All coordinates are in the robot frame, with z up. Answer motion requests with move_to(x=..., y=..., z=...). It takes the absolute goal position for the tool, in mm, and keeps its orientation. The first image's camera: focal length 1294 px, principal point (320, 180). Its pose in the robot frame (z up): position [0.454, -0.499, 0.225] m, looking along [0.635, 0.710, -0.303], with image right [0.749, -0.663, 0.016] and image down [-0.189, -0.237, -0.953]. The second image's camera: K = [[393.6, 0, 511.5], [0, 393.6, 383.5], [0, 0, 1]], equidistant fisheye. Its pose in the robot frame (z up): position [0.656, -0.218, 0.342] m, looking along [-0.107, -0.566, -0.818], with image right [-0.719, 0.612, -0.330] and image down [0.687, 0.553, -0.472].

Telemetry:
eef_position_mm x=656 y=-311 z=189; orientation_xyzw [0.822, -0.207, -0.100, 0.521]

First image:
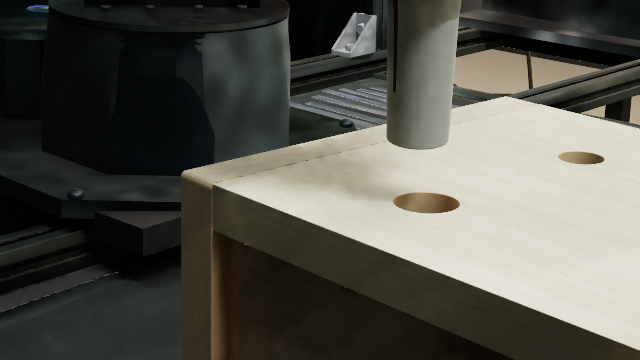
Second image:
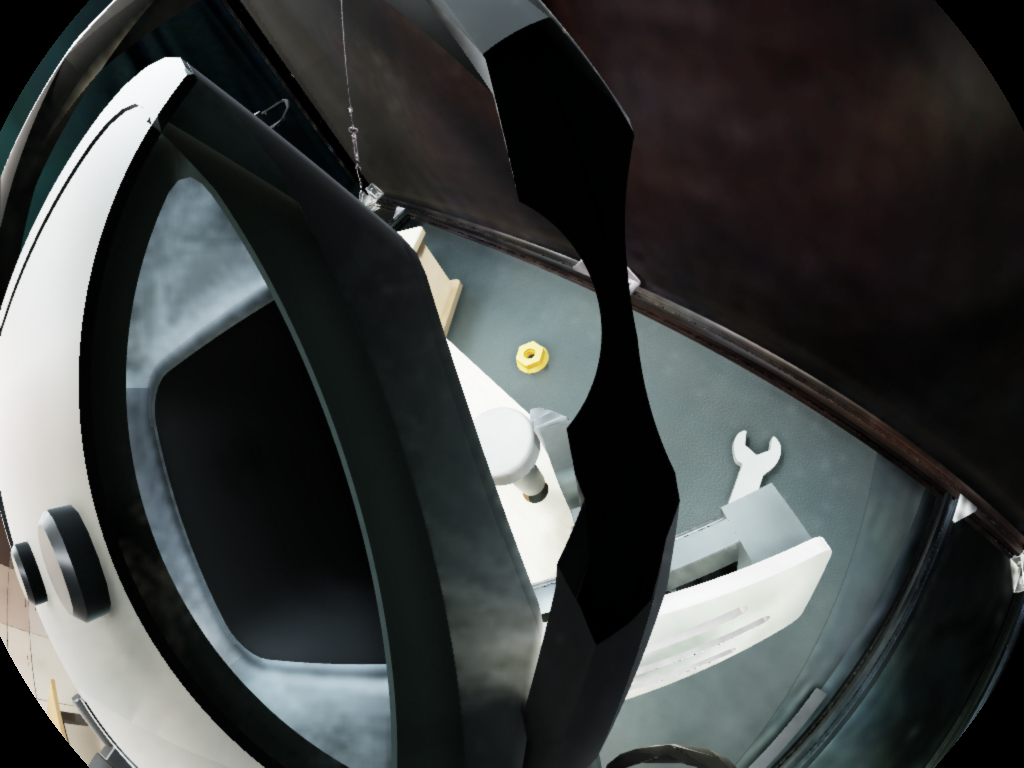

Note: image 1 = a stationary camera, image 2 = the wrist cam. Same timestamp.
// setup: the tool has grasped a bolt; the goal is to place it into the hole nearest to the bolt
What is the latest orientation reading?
[0.822, -0.207, -0.100, 0.521]
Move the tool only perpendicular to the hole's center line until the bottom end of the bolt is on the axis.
move_to(x=658, y=-313, z=189)
